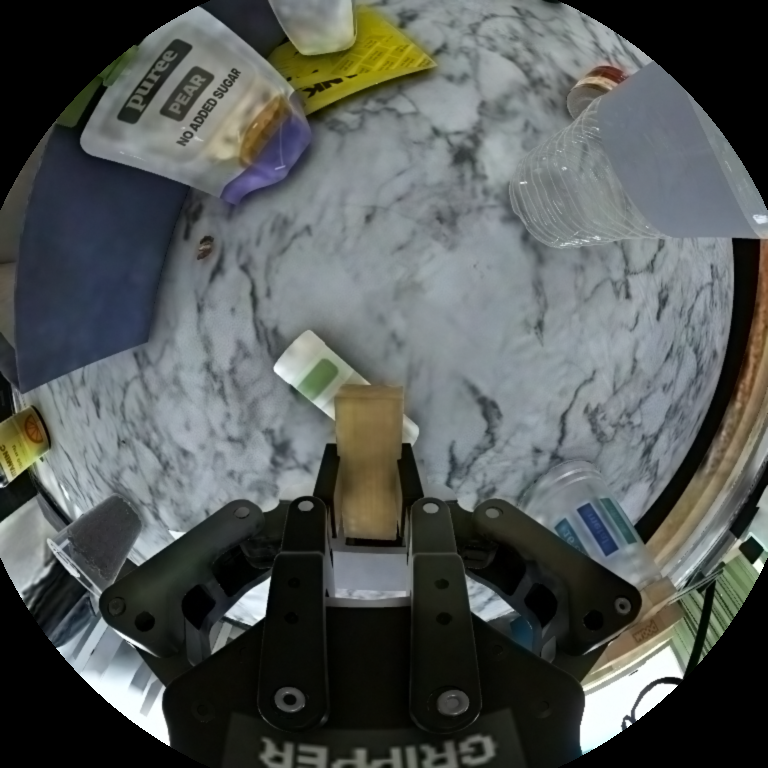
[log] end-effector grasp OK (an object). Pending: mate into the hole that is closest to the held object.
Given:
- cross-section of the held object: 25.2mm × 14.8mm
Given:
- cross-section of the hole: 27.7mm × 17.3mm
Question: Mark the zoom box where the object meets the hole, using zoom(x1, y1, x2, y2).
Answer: zoom(270, 320, 530, 580)
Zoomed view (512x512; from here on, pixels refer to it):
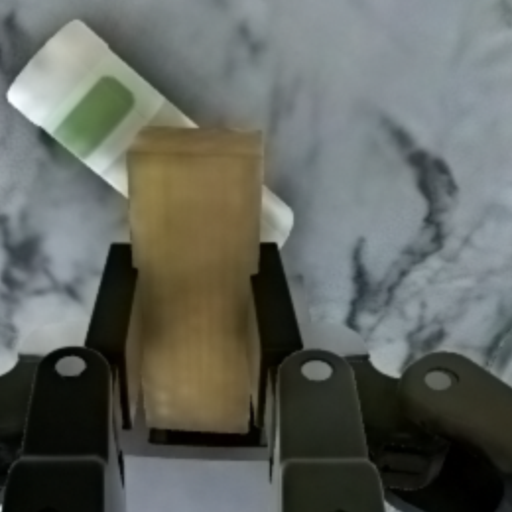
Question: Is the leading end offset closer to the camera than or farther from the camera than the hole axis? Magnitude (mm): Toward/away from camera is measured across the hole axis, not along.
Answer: 0.1 mm farther
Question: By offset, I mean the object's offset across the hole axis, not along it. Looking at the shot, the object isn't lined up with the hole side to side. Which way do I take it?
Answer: Right
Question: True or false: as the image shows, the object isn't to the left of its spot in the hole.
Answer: False
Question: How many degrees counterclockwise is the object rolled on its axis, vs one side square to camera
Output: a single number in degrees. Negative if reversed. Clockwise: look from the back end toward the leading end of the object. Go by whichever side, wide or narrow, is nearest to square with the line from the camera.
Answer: -5.4
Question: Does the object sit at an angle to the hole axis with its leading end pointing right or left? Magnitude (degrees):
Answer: 0.6° left
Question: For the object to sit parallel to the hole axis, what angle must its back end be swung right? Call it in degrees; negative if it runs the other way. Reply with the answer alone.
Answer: -0.6
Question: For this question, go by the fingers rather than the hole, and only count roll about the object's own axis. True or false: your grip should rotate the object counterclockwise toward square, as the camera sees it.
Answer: True
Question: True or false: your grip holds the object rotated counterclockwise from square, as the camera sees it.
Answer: False
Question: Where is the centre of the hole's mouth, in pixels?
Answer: (211, 419)
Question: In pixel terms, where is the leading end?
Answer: (199, 411)
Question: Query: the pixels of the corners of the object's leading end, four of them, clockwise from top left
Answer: (154, 388), (249, 393), (248, 434), (146, 428)
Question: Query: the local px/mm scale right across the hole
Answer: 3.9
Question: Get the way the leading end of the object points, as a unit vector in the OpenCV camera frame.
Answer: [-0.02, 0.94, 0.33]
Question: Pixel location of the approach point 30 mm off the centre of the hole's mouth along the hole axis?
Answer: (210, 333)
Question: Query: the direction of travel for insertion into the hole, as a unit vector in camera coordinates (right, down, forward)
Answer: [-0.01, 0.94, 0.33]
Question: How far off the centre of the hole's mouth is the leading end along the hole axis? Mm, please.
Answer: 3.1 mm
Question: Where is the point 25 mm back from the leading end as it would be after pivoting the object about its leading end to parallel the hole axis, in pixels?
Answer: (197, 339)
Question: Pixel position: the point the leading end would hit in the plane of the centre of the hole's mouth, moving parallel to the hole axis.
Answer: (199, 418)
